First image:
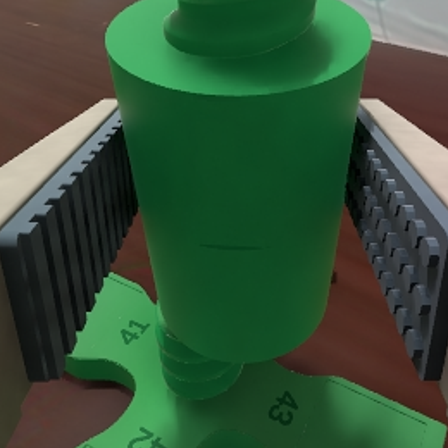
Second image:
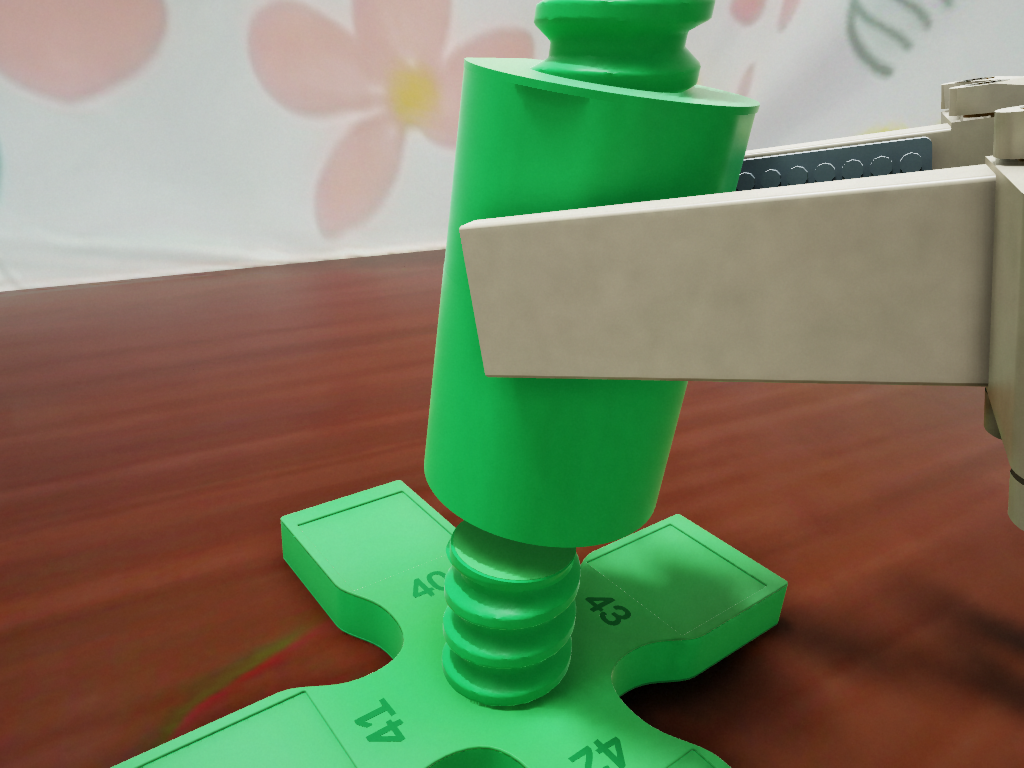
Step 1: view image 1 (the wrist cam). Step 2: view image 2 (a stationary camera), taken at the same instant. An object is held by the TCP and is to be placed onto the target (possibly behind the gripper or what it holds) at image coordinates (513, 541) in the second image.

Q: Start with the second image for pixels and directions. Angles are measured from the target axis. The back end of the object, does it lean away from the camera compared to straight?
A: No

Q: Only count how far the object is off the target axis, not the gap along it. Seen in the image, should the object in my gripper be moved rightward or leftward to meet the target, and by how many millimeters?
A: Leftward, 3.9 mm

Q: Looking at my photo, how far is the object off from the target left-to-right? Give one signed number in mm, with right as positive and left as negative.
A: +3.9 mm

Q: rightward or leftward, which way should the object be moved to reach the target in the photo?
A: leftward

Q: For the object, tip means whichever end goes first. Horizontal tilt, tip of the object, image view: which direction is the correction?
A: Right

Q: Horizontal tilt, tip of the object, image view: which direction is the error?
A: Left

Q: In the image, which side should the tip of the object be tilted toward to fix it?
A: Right

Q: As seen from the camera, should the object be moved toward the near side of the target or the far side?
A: near
